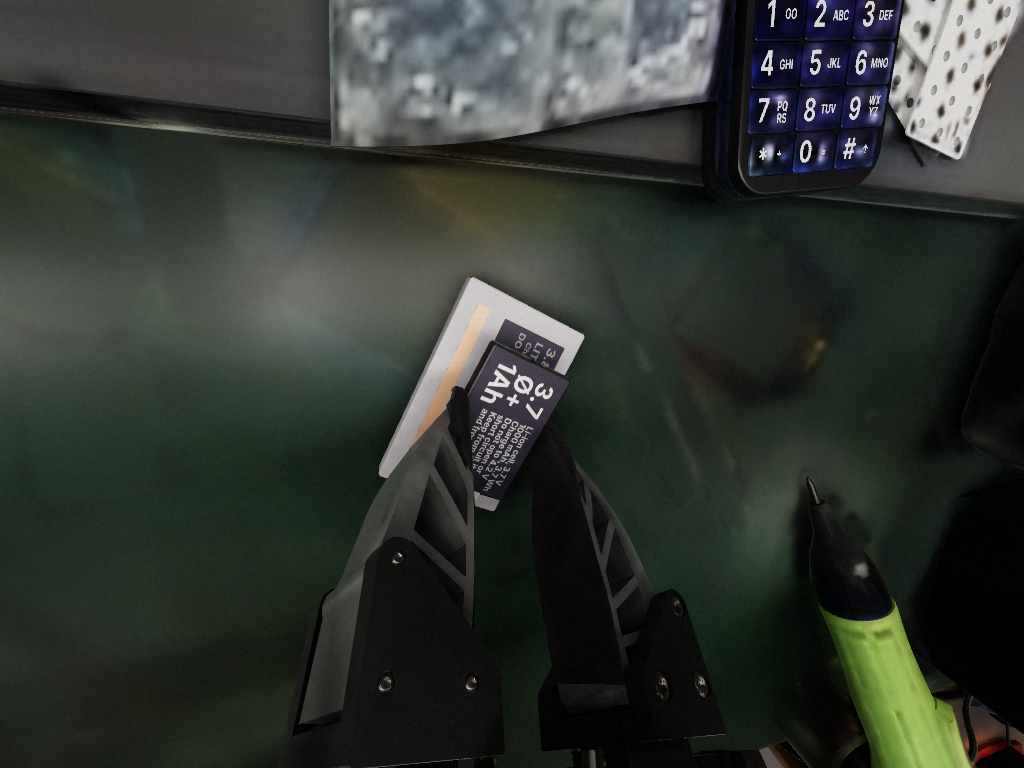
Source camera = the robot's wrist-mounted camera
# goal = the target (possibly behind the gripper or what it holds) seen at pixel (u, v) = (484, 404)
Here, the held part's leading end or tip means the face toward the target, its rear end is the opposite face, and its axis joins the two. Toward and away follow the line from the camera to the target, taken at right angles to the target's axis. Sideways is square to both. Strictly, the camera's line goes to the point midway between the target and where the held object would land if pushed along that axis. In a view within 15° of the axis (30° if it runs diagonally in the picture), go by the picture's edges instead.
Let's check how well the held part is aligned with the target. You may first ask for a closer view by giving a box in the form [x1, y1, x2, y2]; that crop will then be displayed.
[350, 170, 740, 560]
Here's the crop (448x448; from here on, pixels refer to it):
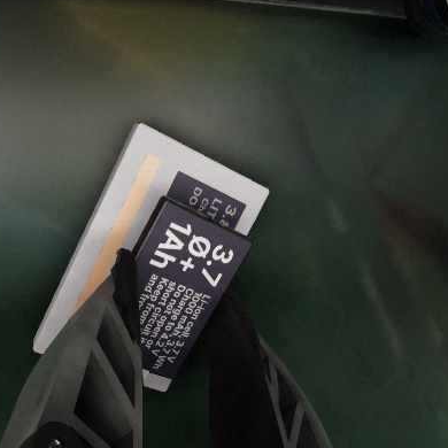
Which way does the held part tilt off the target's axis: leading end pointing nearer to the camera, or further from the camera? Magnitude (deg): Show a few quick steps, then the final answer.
Leading end at x=165, y=290
10 mm back along its center line: x=175, y=305
If it were straight, that would be at x=173, y=302
The difference has a component of 3.8 px further from the camera
At about 3.13 px/mm, that's 3.8 / 3.13 = 1.2 mm
Its rear end leans asin(1.2 / 10) = 7° that way, so its leading end points nearer to the camera
=> 7 deg nearer
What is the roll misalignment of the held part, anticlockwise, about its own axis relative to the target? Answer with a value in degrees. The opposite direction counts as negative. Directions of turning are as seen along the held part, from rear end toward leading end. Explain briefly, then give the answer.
Across its leading end, its midline runs from x=127, y=359 to x=207, y=215
Matched to the target, that would run from x=128, y=360 to x=205, y=215
So it's rolled about 1° clockwise
=> -1
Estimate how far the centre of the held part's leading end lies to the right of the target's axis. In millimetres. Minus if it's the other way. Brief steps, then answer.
Leading end at x=165, y=290, target at x=154, y=269
Gap along the axis ≈ 19.1 mm
Pushed straight on, it lands at x=154, y=270
Its miss has a component of 0.4 px to the left
Scale that way ≈ 2.92 px/mm
Offset = 0.4 / 2.92 = 0.1 mm
=> -0.1
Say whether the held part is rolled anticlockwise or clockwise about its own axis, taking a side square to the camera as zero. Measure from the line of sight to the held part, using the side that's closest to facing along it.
Anticlockwise
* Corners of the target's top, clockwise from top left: x=139, y=120, x=272, y=190, x=166, y=394, x=30, y=352
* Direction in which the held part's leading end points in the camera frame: [-0.33, -0.35, 0.88]
